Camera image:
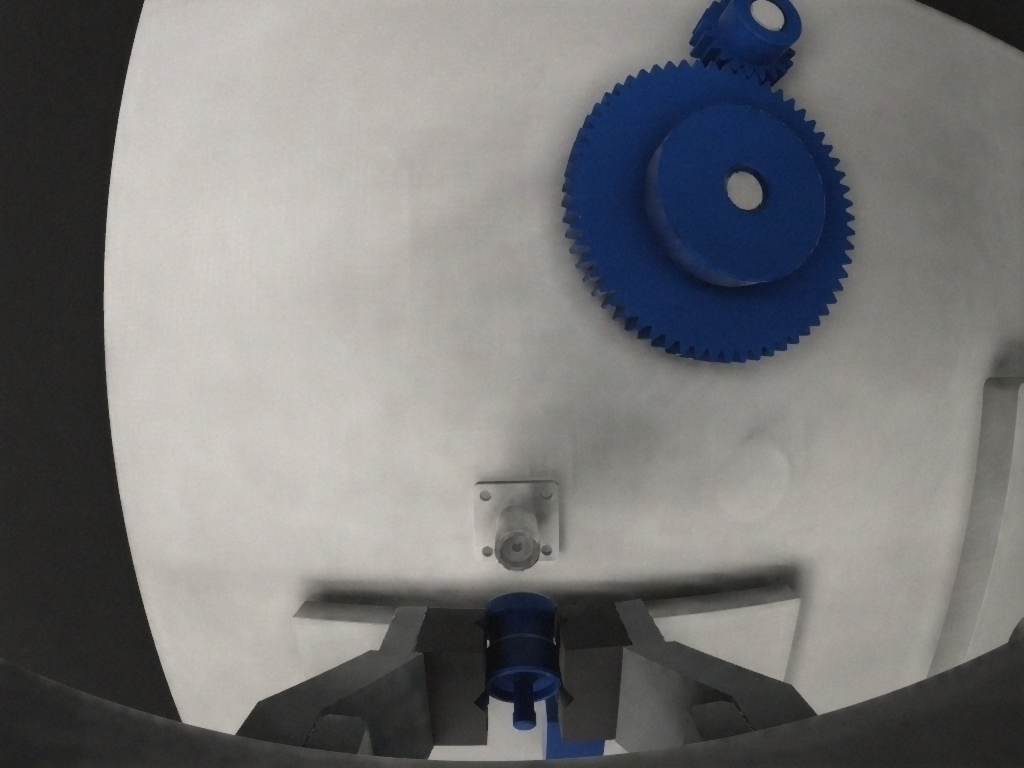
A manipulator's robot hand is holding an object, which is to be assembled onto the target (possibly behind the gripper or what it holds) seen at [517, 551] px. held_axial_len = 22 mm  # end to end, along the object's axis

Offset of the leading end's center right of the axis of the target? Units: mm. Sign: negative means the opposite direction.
0.2
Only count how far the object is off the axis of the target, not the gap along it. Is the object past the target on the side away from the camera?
Yes
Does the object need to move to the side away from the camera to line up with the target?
No
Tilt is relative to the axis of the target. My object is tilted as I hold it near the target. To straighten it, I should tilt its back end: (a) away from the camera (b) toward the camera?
b
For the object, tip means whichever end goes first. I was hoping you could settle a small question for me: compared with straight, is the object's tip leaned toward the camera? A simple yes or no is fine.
Yes
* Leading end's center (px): (520, 613)
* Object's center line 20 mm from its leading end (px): (524, 717)
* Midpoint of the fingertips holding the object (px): (520, 638)
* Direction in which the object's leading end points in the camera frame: [-0.02, -0.49, 0.87]
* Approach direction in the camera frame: [0.00, -0.09, 1.00]
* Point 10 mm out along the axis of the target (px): (517, 575)
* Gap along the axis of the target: 7.3 mm
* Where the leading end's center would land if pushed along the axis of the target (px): (519, 594)
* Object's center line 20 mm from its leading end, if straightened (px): (522, 682)
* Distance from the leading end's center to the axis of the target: 8.8 mm
